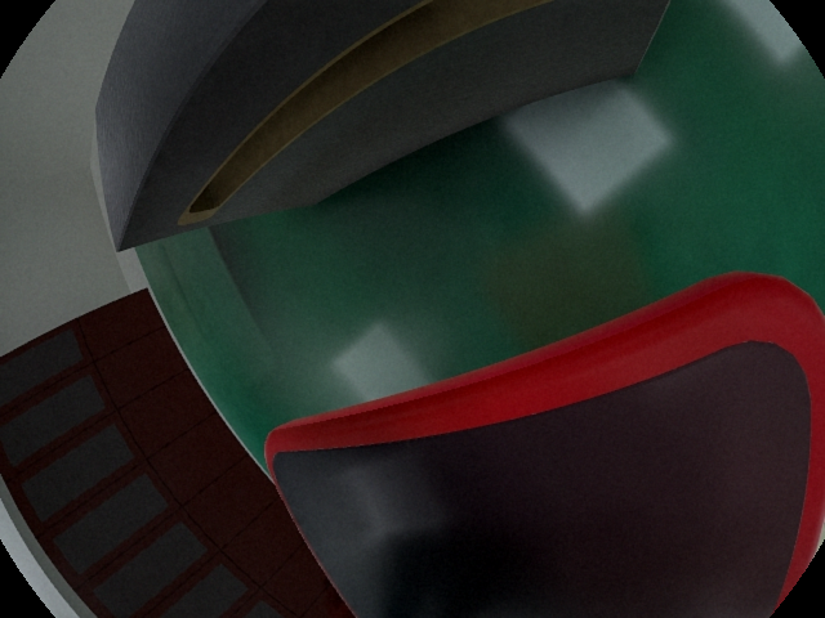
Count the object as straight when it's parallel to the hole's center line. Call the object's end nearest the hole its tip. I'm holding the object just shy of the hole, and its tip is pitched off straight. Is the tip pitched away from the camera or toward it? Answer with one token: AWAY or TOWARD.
AWAY
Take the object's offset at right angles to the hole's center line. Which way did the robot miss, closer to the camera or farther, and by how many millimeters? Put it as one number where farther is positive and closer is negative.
-14.8 mm
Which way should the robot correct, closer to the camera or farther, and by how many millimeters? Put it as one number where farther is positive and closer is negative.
+14.8 mm
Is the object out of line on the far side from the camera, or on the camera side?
On the camera side, 14.8 mm.
